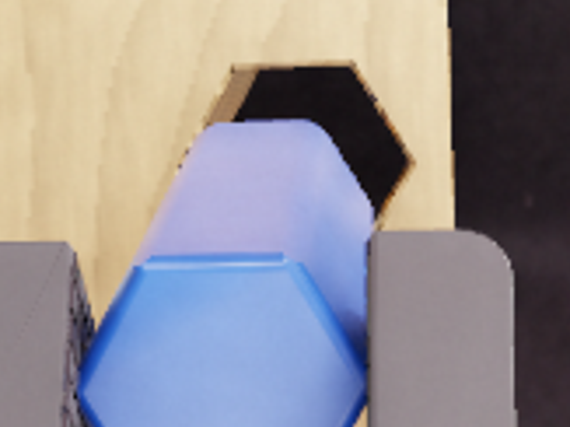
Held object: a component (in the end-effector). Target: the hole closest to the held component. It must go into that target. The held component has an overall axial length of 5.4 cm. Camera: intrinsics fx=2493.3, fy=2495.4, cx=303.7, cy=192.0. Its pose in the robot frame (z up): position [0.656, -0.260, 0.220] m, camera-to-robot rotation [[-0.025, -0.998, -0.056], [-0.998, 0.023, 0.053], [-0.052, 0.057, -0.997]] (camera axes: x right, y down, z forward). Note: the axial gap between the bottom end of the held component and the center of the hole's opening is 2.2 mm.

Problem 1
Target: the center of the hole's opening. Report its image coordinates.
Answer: (297, 167)
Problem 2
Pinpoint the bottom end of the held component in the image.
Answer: (265, 217)
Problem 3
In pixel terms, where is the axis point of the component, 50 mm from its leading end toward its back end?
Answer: (225, 372)
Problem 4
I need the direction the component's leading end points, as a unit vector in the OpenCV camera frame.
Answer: [0.03, -0.16, 0.99]
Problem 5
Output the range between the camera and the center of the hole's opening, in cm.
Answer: 19.2 cm
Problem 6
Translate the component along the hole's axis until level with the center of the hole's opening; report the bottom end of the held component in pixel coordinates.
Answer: (266, 215)
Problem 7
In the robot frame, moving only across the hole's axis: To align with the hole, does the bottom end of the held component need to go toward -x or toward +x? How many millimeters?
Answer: +x, 4 mm
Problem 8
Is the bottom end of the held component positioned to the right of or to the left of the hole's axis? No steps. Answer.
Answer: Left
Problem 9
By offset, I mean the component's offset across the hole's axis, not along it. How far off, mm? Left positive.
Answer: 2 mm
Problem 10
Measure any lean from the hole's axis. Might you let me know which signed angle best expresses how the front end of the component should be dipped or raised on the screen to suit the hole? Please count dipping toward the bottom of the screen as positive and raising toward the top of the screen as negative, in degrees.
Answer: +6°
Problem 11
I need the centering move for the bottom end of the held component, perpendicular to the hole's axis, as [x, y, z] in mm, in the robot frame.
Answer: [3.7, -2.5, 0.0]
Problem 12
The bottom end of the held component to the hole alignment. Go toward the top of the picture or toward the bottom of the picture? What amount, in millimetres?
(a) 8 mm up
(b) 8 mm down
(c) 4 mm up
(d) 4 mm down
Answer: c
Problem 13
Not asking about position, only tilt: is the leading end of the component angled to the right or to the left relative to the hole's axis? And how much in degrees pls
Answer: Left, 1°
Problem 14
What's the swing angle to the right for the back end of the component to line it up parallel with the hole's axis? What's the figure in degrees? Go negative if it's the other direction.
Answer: -1
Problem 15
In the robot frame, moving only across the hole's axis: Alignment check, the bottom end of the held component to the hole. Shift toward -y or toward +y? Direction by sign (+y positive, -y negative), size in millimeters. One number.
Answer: -2
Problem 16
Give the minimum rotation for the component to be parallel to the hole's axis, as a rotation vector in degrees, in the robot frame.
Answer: [-1, 6, 0]
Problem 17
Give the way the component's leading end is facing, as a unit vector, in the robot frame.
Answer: [0.11, 0.02, -0.99]
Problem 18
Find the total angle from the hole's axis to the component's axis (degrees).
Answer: 6°
